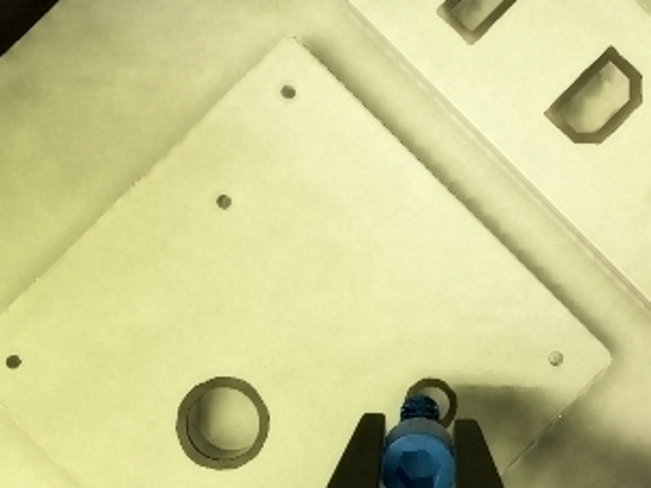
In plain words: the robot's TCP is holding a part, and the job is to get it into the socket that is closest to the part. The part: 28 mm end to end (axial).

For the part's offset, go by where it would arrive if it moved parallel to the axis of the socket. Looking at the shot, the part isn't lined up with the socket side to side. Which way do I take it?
Right
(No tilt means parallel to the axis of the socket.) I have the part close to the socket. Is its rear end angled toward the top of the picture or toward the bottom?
Bottom
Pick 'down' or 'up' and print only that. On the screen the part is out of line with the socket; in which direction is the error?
up
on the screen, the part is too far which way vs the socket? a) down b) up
b
